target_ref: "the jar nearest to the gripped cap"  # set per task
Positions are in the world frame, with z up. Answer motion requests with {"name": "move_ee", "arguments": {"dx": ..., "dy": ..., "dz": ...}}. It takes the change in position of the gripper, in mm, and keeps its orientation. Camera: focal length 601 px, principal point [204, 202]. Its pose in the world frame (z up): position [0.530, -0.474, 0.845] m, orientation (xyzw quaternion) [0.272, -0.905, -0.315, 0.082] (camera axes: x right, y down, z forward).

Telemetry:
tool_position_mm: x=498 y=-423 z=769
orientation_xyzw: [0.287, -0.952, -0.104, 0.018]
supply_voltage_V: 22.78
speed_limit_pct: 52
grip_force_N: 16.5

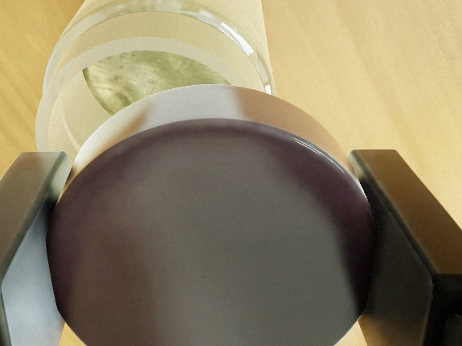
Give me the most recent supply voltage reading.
22.78 V
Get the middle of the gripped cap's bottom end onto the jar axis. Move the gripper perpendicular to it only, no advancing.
{"name": "move_ee", "arguments": {"dx": 10, "dy": 2, "dz": 0}}
